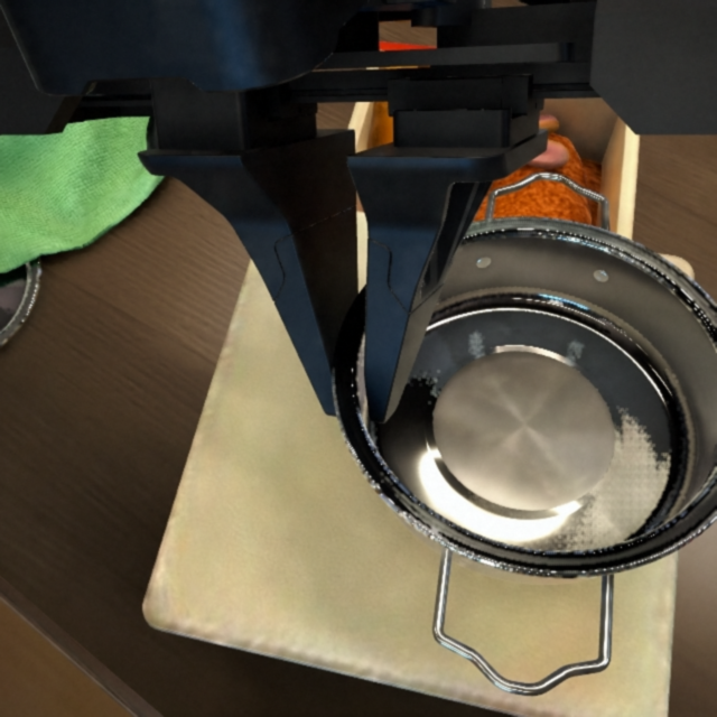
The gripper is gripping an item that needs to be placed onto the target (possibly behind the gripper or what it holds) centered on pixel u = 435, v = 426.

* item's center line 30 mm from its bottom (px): [539, 368]
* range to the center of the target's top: 23.6 cm
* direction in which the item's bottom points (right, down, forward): [0.04, 0.54, 0.84]
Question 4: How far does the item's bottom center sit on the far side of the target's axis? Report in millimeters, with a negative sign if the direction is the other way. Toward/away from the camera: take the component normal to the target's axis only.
-2.4
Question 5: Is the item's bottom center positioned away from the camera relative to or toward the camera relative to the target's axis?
toward
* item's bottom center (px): [522, 426]
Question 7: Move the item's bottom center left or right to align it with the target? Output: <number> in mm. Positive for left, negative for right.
24.4
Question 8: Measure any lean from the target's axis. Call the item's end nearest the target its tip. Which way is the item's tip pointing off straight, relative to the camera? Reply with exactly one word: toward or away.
toward
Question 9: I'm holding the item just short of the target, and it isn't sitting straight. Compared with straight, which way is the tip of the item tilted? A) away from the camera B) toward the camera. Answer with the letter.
B
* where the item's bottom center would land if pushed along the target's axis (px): [512, 451]
